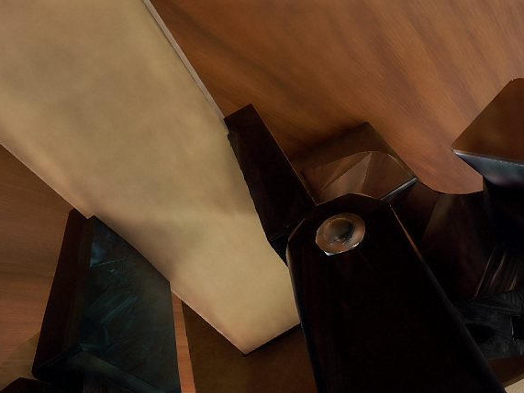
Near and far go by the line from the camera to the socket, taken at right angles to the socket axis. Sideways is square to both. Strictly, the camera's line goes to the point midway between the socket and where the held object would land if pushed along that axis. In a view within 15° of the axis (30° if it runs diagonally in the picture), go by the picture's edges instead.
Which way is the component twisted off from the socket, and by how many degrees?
Counterclockwise, 3°

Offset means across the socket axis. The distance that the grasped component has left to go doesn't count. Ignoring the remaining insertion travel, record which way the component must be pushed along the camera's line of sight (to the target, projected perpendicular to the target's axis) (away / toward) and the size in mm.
Away, 2 mm

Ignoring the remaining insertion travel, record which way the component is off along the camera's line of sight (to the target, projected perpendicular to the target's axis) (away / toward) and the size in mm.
Toward, 2 mm

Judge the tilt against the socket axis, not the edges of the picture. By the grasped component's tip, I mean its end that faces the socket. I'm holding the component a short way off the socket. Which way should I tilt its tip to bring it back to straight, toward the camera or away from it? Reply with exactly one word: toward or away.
away

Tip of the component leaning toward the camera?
Yes
